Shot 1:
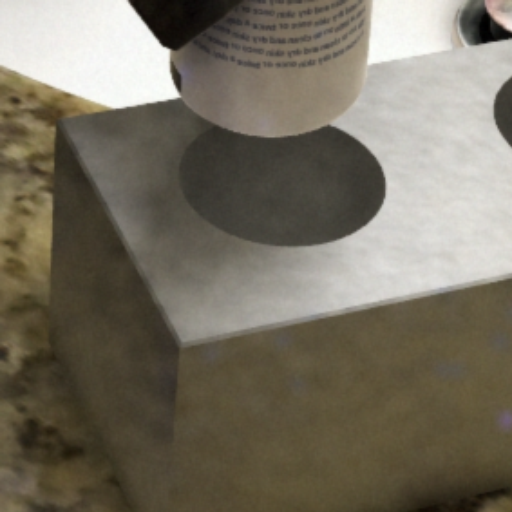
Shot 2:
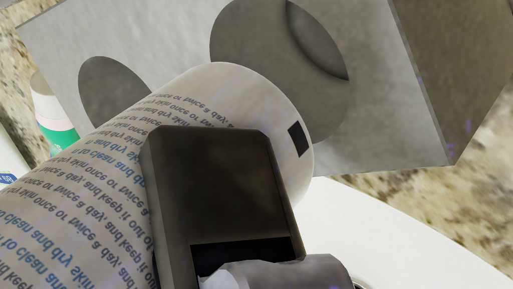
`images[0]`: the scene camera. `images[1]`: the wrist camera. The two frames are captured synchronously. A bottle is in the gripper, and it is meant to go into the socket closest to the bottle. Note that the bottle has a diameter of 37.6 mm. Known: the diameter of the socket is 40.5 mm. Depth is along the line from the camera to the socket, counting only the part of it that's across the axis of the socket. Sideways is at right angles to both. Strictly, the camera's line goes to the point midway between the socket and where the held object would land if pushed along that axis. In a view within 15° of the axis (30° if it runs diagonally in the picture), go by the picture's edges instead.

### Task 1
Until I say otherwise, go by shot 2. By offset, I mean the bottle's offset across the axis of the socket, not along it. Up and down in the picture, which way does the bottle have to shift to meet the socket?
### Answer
Up
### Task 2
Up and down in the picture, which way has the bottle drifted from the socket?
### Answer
Down
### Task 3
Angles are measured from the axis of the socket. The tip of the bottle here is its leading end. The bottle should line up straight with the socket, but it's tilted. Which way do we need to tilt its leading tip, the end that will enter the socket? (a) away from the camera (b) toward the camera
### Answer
b
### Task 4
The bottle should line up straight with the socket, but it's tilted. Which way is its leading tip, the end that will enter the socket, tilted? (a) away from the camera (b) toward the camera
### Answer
a
